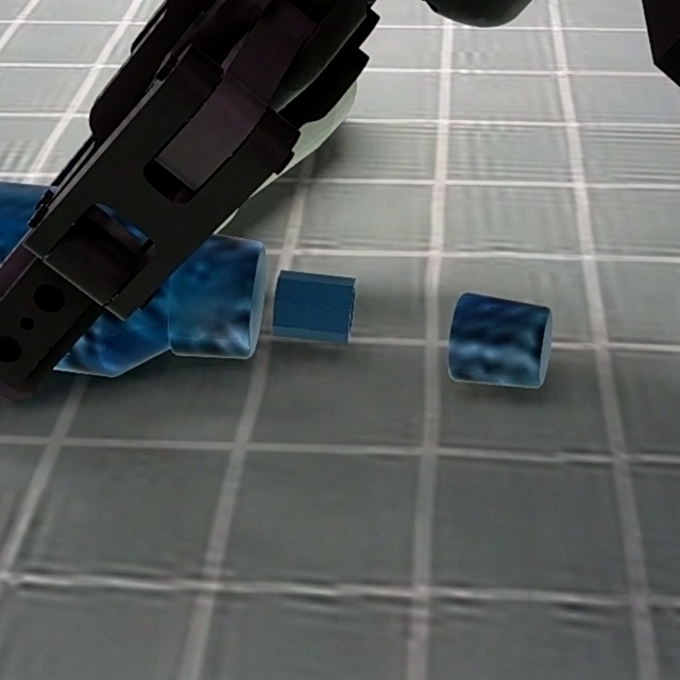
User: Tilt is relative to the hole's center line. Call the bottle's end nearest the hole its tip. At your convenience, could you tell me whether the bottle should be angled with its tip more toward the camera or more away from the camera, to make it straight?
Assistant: Toward
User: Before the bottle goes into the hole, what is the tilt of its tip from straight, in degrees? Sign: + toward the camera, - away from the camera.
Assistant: -10°
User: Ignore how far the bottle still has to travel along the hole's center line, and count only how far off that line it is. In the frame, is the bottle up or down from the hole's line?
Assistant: It's up from the line in the frame.
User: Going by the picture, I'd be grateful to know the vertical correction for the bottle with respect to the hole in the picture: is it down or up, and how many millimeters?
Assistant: Down, 2 mm
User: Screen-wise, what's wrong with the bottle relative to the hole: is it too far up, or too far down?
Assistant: It's too far up on the screen.
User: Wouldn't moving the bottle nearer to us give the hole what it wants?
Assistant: Yes
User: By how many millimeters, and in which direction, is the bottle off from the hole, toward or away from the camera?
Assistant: 9 mm away from the camera
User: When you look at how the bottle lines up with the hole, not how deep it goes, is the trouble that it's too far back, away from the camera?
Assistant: Yes
